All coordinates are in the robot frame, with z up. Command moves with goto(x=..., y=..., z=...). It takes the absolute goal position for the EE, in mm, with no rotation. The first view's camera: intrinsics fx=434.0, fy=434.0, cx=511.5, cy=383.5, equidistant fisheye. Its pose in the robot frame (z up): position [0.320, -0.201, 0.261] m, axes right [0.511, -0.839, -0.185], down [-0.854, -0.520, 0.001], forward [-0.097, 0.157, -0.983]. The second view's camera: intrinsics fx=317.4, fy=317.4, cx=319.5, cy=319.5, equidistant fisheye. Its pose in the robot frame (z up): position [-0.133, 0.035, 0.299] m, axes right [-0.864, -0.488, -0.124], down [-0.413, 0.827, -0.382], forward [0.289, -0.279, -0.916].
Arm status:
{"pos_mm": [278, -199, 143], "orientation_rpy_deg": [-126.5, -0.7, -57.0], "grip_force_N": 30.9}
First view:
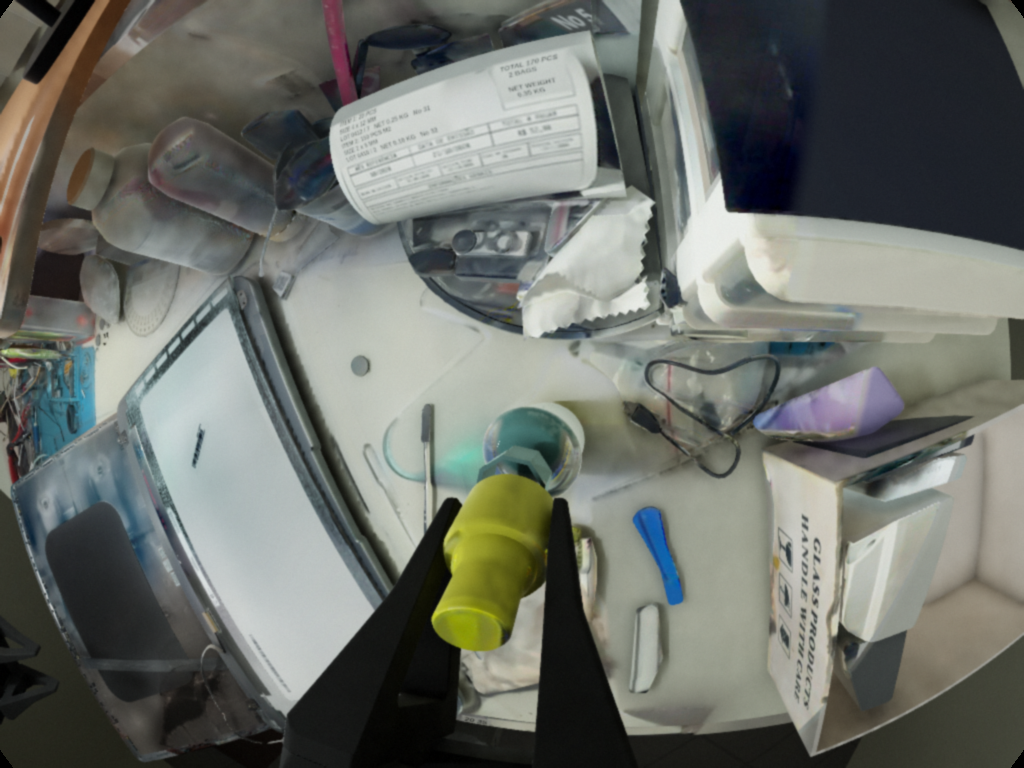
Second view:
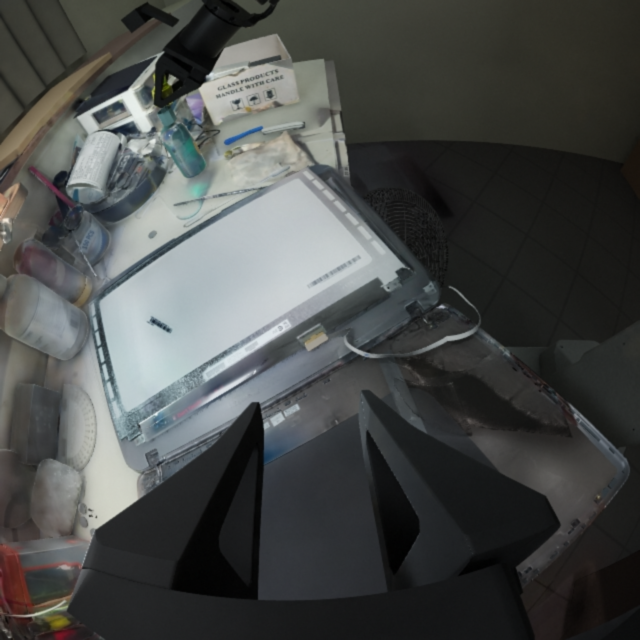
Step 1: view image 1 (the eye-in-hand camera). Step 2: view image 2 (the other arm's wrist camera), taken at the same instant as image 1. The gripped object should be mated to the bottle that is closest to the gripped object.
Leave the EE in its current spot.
goto(x=278, y=-199, z=143)
